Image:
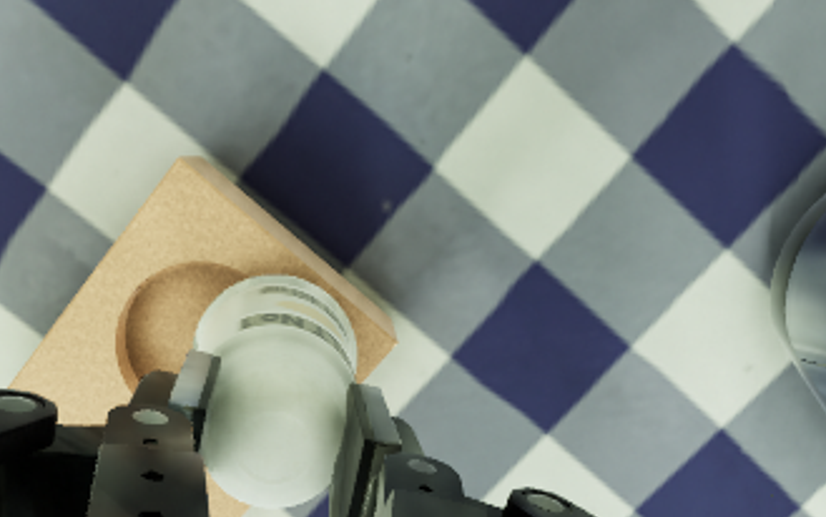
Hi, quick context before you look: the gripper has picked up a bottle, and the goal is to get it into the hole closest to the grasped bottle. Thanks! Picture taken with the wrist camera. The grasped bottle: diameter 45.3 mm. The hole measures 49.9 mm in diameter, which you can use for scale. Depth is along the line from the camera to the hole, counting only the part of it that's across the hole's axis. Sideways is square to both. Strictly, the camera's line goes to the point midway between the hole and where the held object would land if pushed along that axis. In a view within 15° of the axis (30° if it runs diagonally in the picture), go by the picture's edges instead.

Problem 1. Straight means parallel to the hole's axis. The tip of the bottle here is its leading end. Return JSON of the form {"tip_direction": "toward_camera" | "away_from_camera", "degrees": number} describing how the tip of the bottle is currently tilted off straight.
{"tip_direction": "away_from_camera", "degrees": 2}
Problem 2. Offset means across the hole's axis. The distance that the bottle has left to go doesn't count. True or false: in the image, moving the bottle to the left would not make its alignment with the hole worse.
True
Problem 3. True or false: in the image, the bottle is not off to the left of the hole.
True
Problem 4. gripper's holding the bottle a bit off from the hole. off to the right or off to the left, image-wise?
to the right
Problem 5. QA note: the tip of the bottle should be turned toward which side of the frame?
Right
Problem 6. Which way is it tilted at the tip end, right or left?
left
